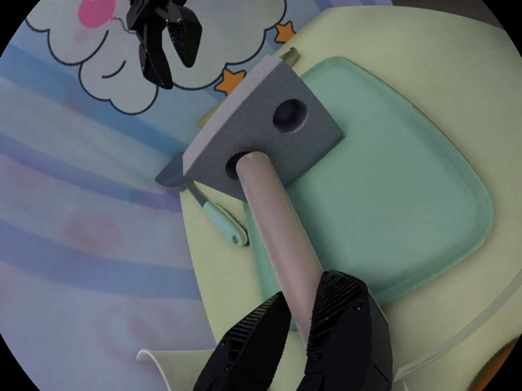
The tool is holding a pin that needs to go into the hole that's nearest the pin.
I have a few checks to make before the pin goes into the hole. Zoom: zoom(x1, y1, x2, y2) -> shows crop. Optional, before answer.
zoom(170, 100, 380, 310)
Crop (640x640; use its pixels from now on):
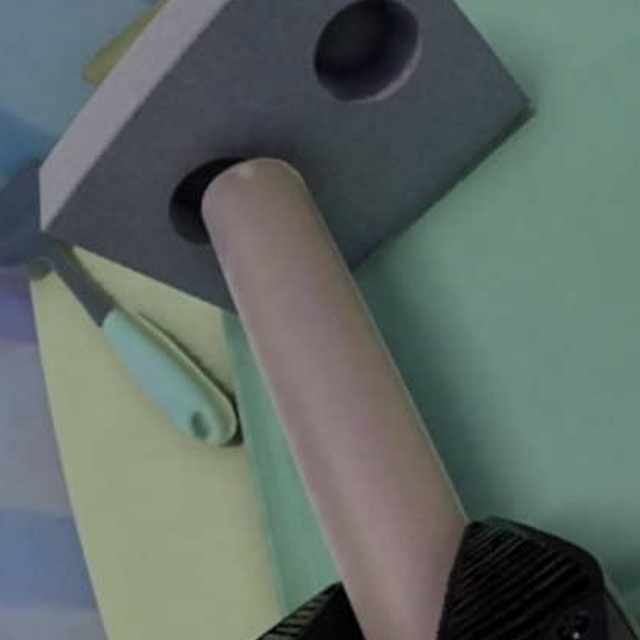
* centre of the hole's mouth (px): (224, 205)
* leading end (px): (250, 192)
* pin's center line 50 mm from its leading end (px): (313, 337)
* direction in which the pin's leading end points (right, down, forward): [-0.33, -0.80, 0.50]
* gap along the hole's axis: 4 mm
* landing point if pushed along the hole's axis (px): (246, 184)
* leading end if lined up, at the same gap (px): (228, 213)
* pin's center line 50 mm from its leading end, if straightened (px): (310, 314)
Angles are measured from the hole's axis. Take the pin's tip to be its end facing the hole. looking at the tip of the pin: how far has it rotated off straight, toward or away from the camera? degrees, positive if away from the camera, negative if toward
-11°
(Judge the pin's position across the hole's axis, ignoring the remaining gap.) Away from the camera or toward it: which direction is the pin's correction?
Away from the camera.
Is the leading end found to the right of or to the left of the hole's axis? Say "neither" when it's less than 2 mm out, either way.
right
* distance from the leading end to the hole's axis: 9 mm
